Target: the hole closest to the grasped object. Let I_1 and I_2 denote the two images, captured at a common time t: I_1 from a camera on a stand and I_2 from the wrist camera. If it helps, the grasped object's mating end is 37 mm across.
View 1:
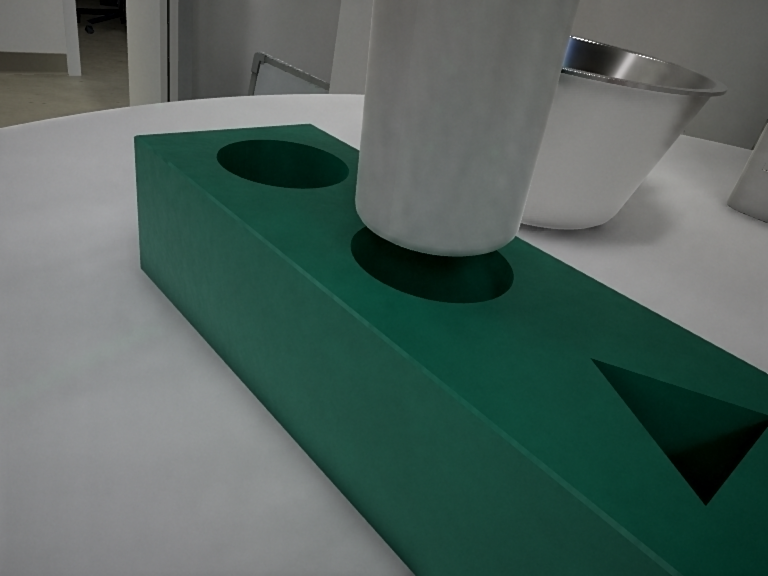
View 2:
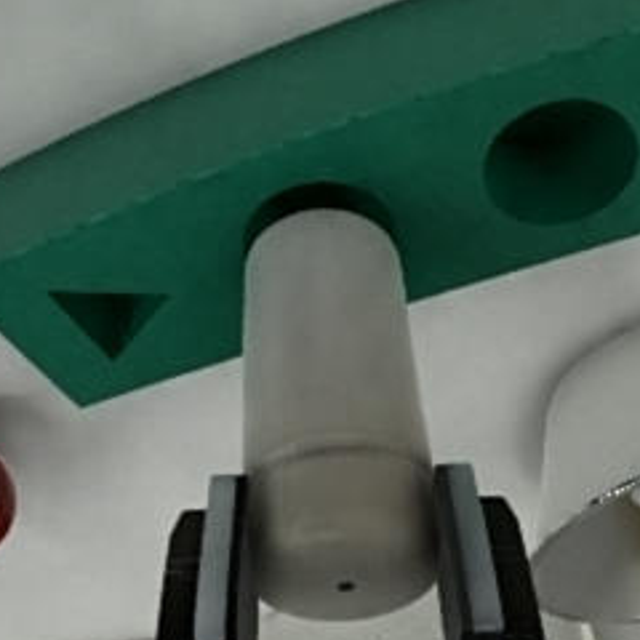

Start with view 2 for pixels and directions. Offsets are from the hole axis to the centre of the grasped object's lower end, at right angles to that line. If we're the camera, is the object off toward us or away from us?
toward us

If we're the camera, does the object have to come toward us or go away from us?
away from us

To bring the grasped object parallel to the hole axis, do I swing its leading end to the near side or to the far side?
Near side

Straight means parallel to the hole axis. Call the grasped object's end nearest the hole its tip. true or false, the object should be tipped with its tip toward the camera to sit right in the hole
true
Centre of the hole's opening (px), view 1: x=432, y=256
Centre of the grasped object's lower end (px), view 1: x=435, y=219
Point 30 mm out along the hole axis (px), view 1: x=463, y=132
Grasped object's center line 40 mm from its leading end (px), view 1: x=469, y=30
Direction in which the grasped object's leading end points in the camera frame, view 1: [-0.11, 0.83, 0.54]
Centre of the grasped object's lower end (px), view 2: x=322, y=265
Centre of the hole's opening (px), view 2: x=320, y=242
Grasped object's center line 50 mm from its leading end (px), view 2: x=333, y=427
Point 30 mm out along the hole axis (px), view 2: x=327, y=332
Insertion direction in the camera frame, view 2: [-0.07, -0.80, 0.59]
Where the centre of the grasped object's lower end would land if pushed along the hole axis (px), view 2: x=319, y=237
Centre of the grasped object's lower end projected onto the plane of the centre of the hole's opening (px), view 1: x=426, y=257
